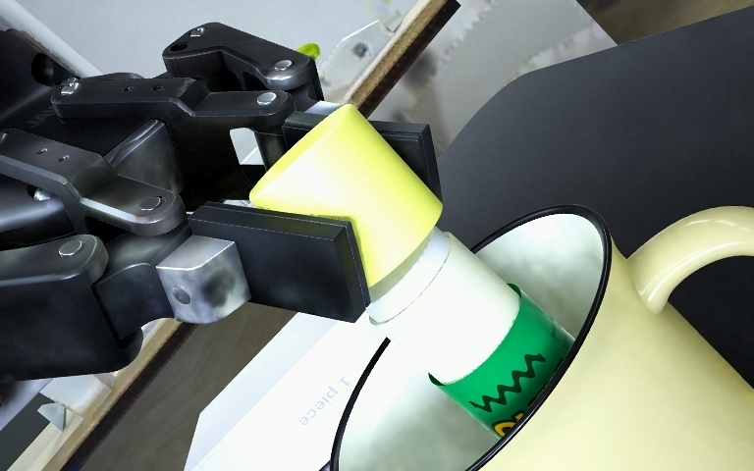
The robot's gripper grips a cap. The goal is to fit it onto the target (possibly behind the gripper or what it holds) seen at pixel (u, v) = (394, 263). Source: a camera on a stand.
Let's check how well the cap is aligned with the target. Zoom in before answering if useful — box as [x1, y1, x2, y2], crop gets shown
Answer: [200, 90, 490, 380]
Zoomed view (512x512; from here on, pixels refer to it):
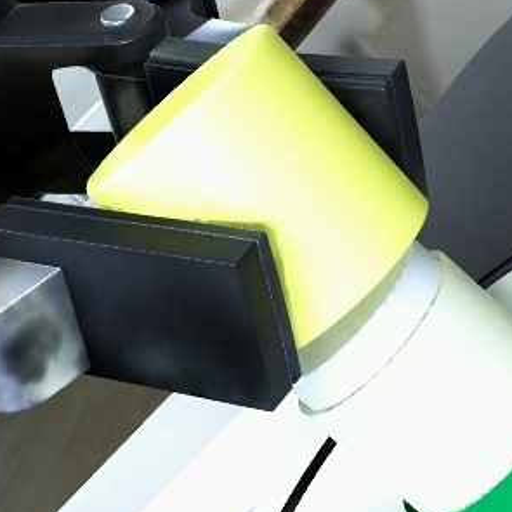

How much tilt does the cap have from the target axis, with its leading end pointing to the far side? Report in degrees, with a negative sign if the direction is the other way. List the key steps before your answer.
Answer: If it were straight, the cap would be seen about 75° from end-on
It's seen about 76° from end-on
Its tail end leans 76 - 75 = 1° to the far side, so its leading end points to the near side
Answer: -1

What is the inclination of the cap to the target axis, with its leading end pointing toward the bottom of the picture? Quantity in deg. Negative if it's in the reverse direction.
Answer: 6
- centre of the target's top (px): x=342, y=306
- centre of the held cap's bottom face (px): x=336, y=280
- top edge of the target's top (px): x=407, y=231
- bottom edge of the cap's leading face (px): x=247, y=363
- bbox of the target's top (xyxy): [276, 231, 411, 384]
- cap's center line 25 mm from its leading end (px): x=199, y=133
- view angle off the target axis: 74°
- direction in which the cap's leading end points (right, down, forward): [0.66, 0.72, 0.22]
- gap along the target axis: 3.3 mm
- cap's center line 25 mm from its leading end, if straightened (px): x=185, y=148
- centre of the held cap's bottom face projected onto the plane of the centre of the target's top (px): x=355, y=297
